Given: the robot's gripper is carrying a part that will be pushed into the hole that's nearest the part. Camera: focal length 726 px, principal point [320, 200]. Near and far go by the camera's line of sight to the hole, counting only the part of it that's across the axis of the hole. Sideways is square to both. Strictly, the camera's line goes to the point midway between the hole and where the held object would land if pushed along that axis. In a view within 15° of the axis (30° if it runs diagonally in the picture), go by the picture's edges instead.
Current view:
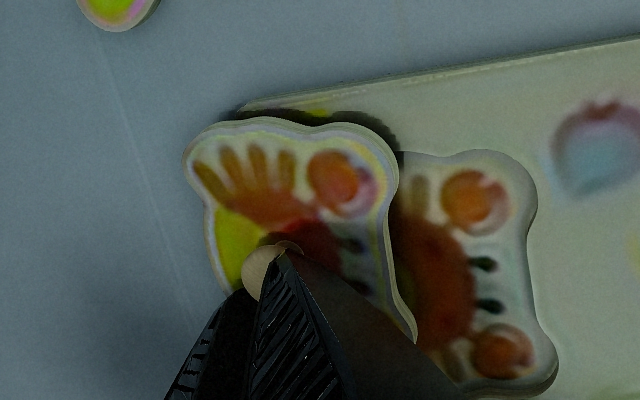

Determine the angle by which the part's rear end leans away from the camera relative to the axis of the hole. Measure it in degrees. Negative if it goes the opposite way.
6.0
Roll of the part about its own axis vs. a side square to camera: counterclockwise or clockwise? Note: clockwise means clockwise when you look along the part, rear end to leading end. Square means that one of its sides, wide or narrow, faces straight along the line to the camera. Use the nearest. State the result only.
counterclockwise
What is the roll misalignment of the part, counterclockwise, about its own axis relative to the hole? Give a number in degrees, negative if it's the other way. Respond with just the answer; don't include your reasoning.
-4.9
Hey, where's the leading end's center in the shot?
[305, 249]
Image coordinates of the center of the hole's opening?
[437, 286]
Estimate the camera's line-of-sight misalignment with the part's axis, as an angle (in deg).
39.0°
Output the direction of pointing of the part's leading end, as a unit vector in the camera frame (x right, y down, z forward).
[0.32, -0.48, 0.82]
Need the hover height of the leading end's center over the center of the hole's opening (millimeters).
5 mm
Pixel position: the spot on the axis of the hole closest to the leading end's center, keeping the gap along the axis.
[432, 300]
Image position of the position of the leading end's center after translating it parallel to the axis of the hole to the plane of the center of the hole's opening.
[313, 237]
